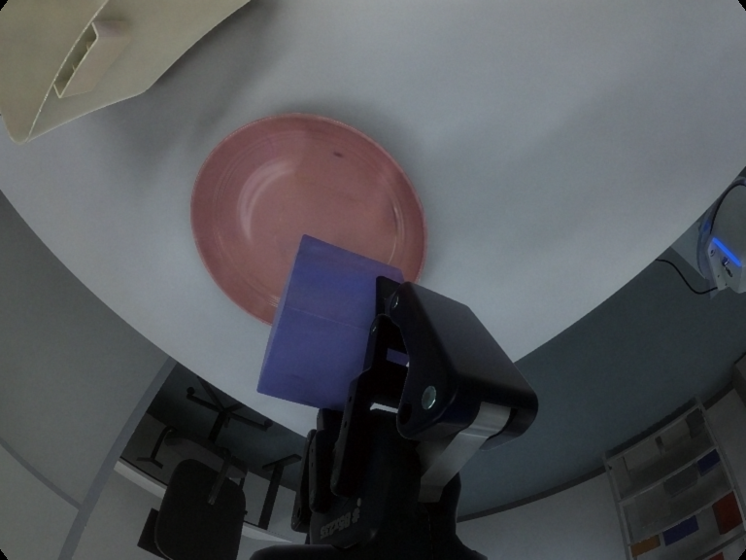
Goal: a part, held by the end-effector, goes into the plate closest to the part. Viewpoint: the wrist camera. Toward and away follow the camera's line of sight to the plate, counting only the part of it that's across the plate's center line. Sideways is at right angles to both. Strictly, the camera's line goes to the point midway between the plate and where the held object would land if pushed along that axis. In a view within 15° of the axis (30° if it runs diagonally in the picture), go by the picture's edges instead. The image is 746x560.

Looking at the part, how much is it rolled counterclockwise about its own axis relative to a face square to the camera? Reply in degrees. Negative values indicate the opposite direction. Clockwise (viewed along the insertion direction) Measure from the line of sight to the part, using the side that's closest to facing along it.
-18
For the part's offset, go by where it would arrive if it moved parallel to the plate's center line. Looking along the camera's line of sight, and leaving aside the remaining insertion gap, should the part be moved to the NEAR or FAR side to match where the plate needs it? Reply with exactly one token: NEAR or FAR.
FAR
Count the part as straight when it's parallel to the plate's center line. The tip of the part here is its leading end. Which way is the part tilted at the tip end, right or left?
Left
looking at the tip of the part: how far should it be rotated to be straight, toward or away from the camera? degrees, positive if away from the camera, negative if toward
-4°
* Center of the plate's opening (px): [297, 244]
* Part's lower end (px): [334, 293]
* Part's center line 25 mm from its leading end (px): [332, 321]
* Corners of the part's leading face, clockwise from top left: [303, 232], [402, 269], [359, 340], [274, 314]
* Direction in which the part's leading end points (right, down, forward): [-0.06, -0.56, 0.83]
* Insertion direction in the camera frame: [0.10, -0.56, 0.82]
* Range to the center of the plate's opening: 25.0 cm
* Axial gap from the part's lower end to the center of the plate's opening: 62 mm
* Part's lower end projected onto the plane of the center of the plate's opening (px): [350, 243]
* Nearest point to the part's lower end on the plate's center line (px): [268, 291]
